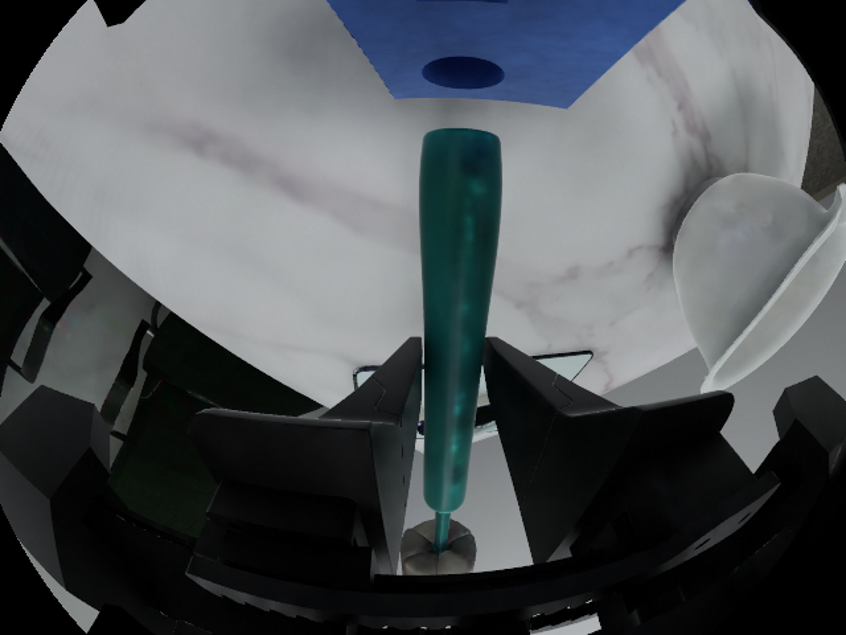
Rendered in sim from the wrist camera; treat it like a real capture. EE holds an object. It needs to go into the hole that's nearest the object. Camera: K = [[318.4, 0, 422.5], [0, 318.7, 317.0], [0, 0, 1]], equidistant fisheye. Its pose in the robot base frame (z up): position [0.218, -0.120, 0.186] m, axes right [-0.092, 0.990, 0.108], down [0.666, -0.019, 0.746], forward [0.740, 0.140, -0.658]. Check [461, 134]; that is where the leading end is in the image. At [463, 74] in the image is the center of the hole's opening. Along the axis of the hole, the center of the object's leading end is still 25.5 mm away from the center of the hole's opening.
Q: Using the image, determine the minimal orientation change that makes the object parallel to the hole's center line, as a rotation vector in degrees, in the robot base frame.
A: [1, -3, -2]
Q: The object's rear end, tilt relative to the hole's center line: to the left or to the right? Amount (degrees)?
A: right, 1°
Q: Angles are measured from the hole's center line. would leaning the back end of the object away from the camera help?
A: no
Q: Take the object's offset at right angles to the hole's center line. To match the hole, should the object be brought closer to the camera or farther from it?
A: Farther
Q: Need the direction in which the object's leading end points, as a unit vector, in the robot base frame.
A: [-0.90, -0.03, -0.44]
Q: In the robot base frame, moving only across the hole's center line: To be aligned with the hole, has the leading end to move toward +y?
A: yes
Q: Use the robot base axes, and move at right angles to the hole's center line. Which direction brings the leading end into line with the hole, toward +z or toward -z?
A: -z
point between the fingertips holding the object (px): [447, 350]
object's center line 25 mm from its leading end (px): [460, 218]
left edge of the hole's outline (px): [421, 74]
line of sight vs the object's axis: 79°
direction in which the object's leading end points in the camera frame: [0.00, -0.93, -0.37]
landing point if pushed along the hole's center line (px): [462, 58]
